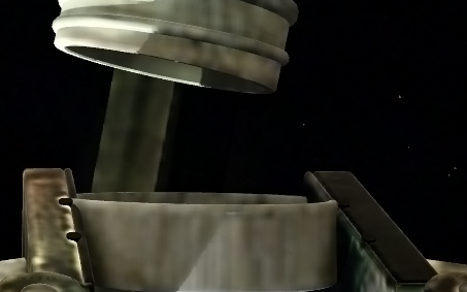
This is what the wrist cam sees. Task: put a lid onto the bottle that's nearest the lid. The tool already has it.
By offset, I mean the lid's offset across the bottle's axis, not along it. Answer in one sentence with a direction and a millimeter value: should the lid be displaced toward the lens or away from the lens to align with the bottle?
It should be displaced 5.6 mm away from the lens.
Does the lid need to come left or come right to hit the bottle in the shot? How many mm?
Left, 8.7 mm
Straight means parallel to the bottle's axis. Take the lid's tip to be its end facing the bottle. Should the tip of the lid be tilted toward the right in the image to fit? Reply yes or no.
yes
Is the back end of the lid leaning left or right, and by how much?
Right, 12°
